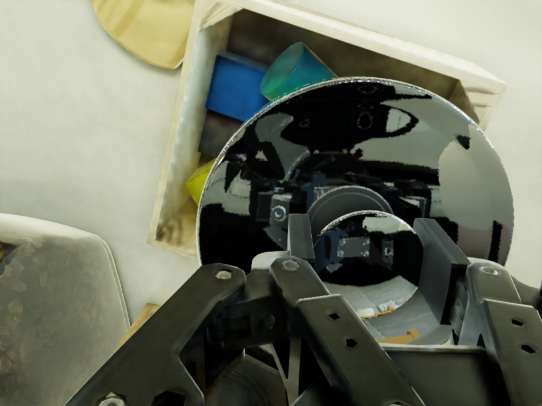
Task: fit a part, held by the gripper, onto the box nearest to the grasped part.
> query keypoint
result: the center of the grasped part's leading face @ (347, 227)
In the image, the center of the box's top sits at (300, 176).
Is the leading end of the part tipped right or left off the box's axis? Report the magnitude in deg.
9° left
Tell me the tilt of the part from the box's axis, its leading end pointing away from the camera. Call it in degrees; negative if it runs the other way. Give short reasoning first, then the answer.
Leading end at (347, 227)
30 mm back along its center line: (360, 256)
If it were straight, that would be at (345, 264)
The difference has a component of 10.0 px closer to the camera
At about 2.29 px/mm, that's 10.0 / 2.29 = 4.4 mm
Its tail end leans asin(4.4 / 30) = 8° that way, so its leading end points farther from the camera
Final answer: 8
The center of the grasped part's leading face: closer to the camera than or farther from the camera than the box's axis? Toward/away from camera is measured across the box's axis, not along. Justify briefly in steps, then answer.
Leading end at (347, 227), box at (300, 176)
Gap along the axis ≈ 16.6 mm
Pushed straight on, it lands at (348, 211)
Its miss has a component of 26.3 px farther from the camera
Scale that way ≈ 1.96 px/mm
Offset = 26.3 / 1.96 = 13.4 mm
Final answer: farther
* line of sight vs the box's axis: 22°
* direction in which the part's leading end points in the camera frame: [0.01, -0.30, 0.95]
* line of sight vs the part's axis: 23°
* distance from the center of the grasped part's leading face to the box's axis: 28.1 mm
